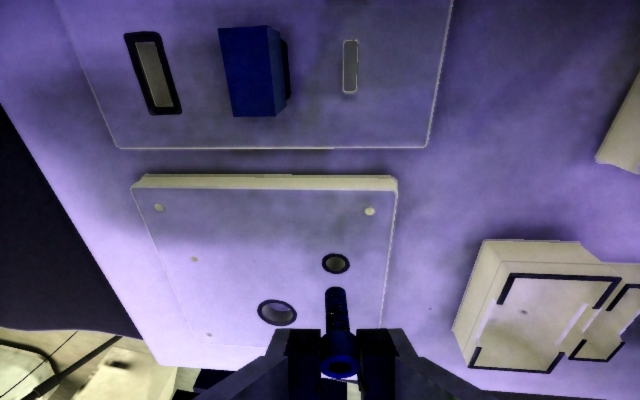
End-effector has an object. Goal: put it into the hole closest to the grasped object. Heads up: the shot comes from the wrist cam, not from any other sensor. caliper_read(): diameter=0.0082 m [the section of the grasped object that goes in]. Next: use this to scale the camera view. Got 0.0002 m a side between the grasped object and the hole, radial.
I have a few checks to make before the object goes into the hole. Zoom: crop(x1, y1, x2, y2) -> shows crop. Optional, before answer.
crop(260, 200, 440, 380)
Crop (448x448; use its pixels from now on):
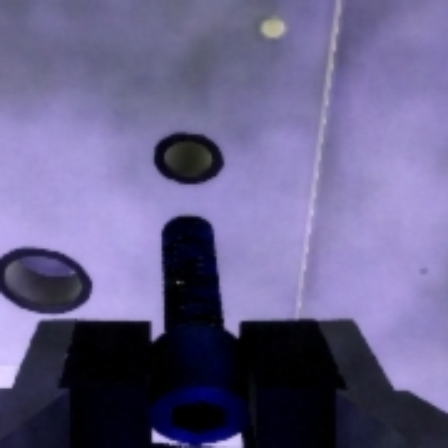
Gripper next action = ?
Swing the object's back end 5° left, pivoting on its leading end. Move the object 2.0 mm away from the camera. Then slide it straight in.
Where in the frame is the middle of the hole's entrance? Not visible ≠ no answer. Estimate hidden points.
(188, 159)
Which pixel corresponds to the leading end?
(187, 230)
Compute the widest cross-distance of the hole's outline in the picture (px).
48 px
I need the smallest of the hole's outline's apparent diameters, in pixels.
35 px
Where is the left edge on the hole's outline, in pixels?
(164, 158)
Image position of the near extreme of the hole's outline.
(188, 141)
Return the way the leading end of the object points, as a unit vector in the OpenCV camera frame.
[0.00, -0.49, 0.87]
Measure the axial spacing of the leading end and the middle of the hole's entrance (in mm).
18.1 mm
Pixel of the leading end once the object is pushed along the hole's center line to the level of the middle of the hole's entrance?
(190, 151)
